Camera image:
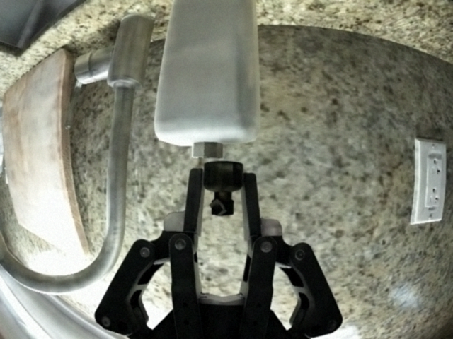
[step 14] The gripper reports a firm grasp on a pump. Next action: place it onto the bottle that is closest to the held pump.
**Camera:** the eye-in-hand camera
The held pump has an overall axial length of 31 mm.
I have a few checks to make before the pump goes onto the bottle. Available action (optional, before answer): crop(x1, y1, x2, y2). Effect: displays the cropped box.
crop(190, 110, 320, 240)
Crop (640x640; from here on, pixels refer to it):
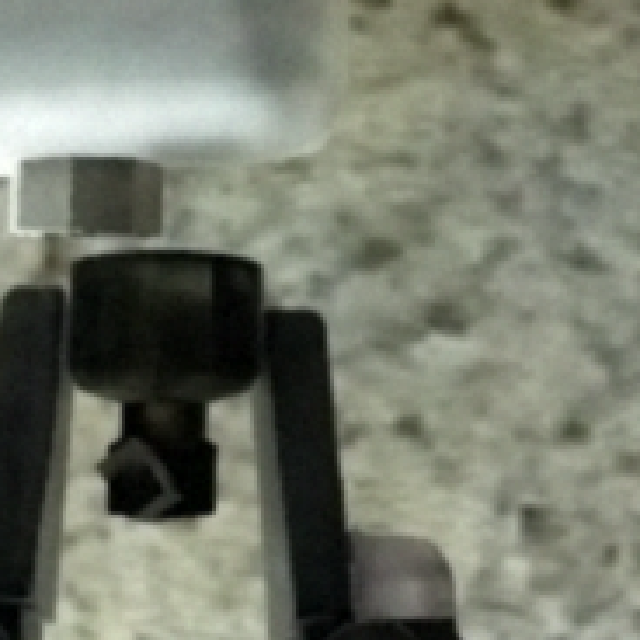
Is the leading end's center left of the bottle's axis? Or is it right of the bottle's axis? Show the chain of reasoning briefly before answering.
Leading end at (167, 264), bottle at (84, 234)
Gap along the axis ≈ 3.6 mm
Pushed straight on, it lands at (168, 234)
Its miss has a component of 83.7 px right
Scale that way ≈ 8.04 px/mm
Offset = 83.7 / 8.04 = 10.4 mm
Final answer: Right
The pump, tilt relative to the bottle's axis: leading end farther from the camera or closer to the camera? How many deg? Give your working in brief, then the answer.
If it were straight, the pump would be seen about 89° from end-on
It's seen about 83° from end-on
Its tail end leans 89 - 83 = 6° closer to the camera, so its leading end points farther from the camera
Final answer: Farther, 6°
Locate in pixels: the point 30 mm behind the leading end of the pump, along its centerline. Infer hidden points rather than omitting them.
(160, 513)
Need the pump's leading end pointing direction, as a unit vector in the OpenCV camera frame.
[0.03, -1.00, 0.10]
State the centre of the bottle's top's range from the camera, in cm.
12.6 cm
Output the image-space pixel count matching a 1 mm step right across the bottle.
7.8
